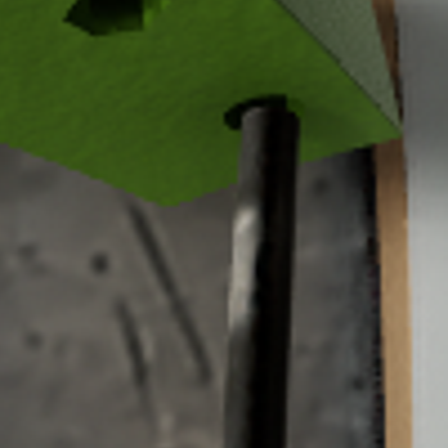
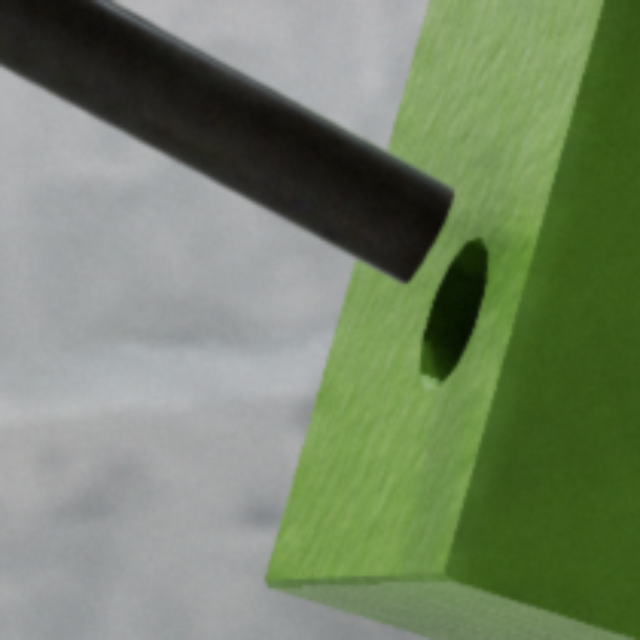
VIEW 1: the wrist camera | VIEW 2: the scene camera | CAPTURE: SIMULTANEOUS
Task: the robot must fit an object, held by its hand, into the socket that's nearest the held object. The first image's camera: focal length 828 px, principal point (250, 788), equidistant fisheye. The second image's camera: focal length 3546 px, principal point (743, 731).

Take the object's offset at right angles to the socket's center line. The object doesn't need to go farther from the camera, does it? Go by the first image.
Yes, it does.

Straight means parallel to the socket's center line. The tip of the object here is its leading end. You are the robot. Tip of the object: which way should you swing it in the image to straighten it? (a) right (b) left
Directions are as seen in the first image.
b

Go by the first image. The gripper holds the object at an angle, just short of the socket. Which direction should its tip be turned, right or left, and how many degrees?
Left, 10.4 degrees

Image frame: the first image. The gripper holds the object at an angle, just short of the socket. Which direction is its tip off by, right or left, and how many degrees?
Right, 10.4 degrees

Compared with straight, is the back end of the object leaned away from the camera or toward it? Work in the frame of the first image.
Toward the camera

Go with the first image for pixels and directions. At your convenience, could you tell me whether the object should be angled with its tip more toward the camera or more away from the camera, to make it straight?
Toward
